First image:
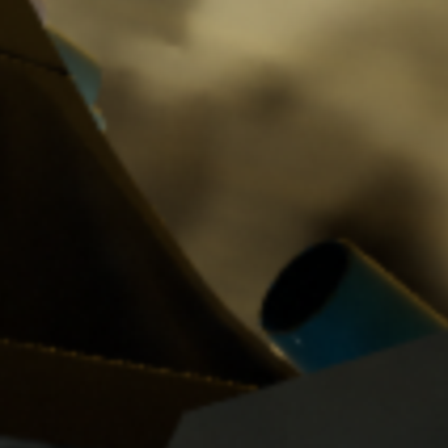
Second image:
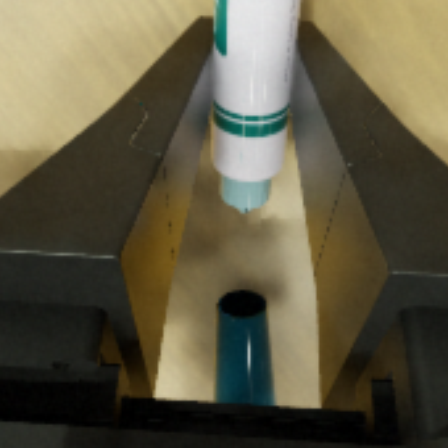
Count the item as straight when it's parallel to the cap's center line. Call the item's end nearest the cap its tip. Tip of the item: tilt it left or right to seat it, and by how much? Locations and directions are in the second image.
Right by 4°
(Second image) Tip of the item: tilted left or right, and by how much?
Left by 4°
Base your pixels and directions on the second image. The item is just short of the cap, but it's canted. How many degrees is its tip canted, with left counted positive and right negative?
+4°
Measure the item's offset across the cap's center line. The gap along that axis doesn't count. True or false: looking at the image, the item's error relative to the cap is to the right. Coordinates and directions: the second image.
True
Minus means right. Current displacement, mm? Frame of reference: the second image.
-1.4 mm
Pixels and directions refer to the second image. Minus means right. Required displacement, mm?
1.4 mm
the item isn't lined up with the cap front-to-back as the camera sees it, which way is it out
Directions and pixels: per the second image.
forward, toward the camera
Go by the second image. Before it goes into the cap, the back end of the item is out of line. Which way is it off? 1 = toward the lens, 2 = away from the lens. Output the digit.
1
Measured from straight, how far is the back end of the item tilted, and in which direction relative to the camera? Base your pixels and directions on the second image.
15°, toward the camera
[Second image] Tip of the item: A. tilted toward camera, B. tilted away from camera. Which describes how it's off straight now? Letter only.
B
